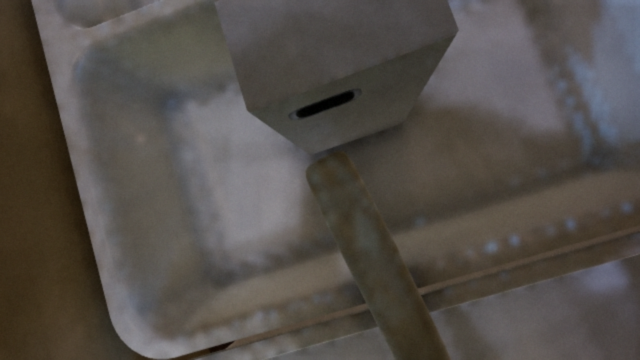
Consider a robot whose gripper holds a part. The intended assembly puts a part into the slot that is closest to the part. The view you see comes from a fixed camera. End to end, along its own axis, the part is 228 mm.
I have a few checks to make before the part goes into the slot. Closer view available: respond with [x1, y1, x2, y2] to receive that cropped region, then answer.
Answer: [160, 0, 480, 320]
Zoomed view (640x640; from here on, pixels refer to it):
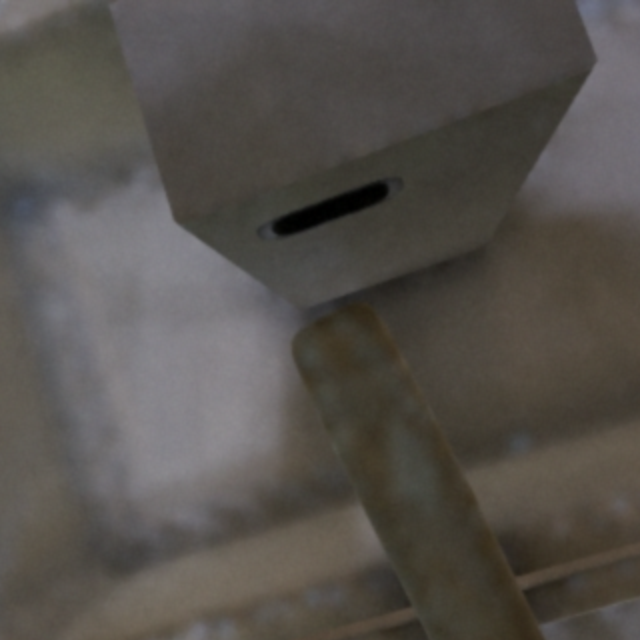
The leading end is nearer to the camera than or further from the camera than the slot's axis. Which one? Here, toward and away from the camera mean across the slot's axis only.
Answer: Further
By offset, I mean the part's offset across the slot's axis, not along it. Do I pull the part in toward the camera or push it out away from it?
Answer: Pull it in toward the camera, 7.2 mm.
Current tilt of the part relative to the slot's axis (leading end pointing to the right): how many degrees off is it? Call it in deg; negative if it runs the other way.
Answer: -8.4
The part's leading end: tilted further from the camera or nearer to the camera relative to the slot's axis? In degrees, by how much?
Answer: Further, 8.3°
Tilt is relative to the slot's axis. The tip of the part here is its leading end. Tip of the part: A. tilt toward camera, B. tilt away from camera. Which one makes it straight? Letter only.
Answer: A
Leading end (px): (326, 316)
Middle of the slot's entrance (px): (330, 210)
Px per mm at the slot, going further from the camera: 2.4
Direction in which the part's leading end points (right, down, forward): [-0.42, -0.88, 0.23]
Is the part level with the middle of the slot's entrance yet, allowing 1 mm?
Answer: No
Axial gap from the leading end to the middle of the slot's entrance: 12.8 mm
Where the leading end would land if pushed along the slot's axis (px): (300, 237)
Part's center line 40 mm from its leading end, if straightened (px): (410, 577)
